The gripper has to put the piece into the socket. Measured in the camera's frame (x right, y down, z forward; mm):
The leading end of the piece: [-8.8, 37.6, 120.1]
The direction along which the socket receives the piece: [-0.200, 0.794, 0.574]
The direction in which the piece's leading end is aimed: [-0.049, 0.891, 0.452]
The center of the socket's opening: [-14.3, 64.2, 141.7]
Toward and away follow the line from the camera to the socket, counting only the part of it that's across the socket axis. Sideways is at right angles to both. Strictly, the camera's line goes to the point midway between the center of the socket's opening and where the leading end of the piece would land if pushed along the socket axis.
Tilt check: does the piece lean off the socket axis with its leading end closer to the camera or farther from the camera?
closer
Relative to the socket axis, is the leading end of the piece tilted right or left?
right
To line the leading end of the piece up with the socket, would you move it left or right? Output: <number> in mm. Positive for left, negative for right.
-1.2
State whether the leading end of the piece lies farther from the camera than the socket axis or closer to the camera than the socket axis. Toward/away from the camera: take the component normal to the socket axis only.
closer
